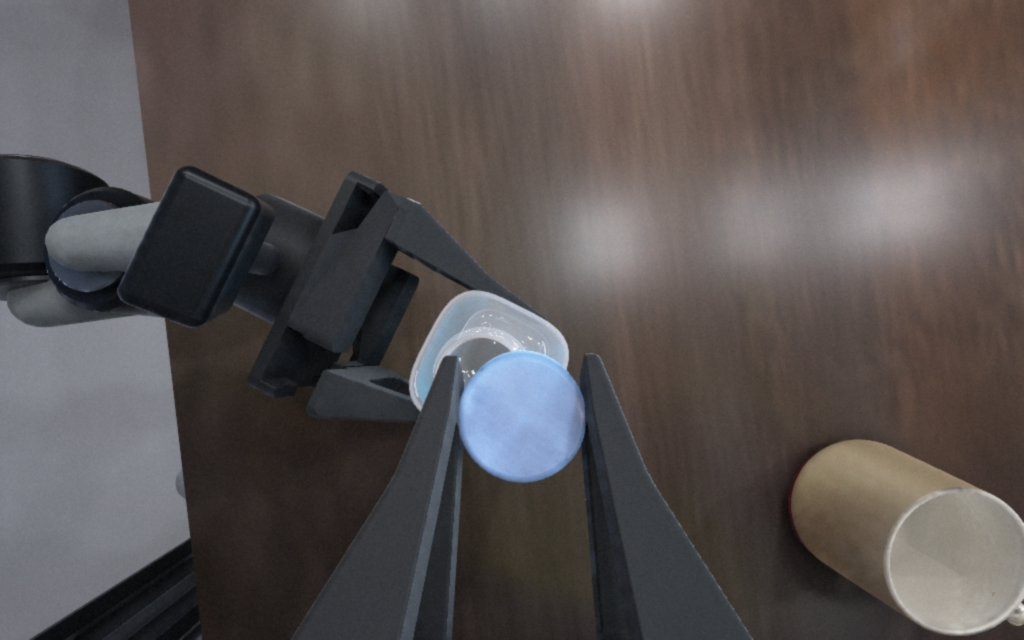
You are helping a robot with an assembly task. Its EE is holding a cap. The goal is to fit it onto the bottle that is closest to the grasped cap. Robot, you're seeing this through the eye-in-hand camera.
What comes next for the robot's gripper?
Move the cap 12 mm left and 6 mm up in the image. Then push it straight on.
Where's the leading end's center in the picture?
x=522, y=408
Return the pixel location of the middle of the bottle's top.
x=479, y=381
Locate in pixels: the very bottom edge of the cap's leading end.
x=522, y=466
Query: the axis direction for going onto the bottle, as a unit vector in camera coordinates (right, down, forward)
[0.01, 0.02, 1.00]
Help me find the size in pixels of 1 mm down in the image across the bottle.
3.5
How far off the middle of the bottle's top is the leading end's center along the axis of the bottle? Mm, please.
Can't tell exactly when looking along the axis: roughly 5 to 21 mm. A look from the side would settle it.
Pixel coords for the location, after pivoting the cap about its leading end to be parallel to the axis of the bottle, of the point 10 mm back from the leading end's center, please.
x=522, y=414
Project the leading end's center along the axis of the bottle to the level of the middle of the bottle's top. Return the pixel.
x=521, y=401
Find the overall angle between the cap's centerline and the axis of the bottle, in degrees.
1
